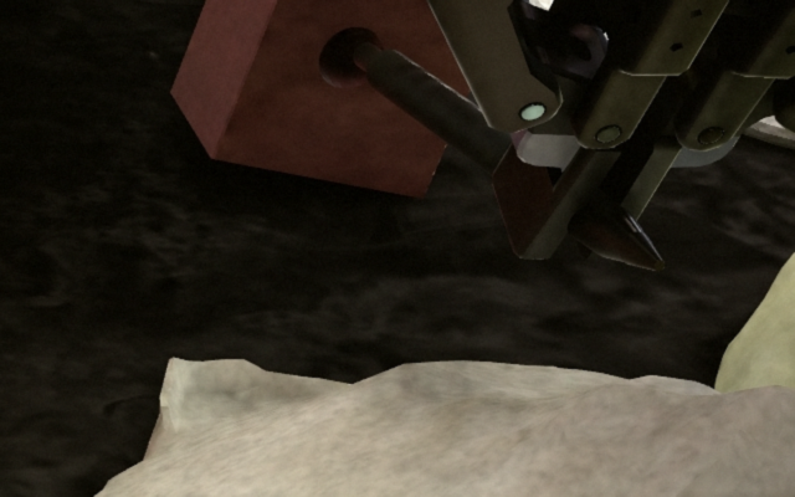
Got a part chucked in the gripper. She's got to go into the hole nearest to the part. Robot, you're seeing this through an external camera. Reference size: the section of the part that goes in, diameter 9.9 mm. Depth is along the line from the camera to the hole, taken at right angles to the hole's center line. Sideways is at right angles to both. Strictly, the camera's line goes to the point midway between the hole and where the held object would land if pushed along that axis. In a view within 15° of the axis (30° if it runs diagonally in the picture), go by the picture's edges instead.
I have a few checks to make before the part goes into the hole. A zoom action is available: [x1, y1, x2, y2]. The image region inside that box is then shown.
[260, 0, 450, 190]
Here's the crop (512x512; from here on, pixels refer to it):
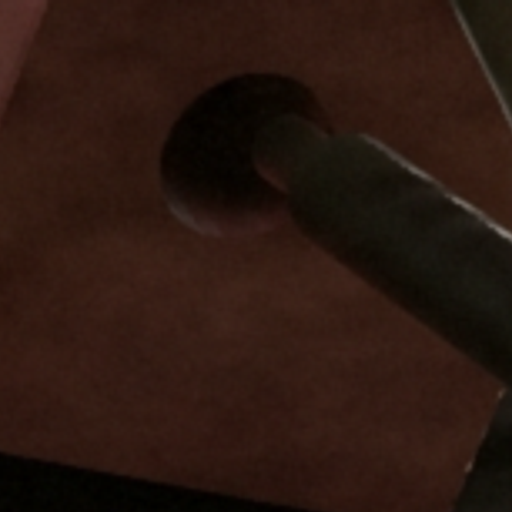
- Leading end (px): [284, 148]
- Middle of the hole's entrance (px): [247, 156]
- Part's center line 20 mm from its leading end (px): [376, 214]
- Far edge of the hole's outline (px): [292, 217]
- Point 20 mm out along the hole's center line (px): [329, 267]
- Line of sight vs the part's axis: 27 degrees
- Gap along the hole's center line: 6.0 mm
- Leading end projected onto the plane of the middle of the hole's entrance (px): [260, 115]
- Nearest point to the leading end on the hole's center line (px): [271, 188]

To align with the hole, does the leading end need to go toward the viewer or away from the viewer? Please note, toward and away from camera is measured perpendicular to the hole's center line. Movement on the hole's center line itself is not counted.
Away

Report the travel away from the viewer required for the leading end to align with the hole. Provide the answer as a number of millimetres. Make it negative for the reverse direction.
+2.5

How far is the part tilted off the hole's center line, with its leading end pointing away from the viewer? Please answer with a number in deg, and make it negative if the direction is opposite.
+9
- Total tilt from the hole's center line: 12 degrees
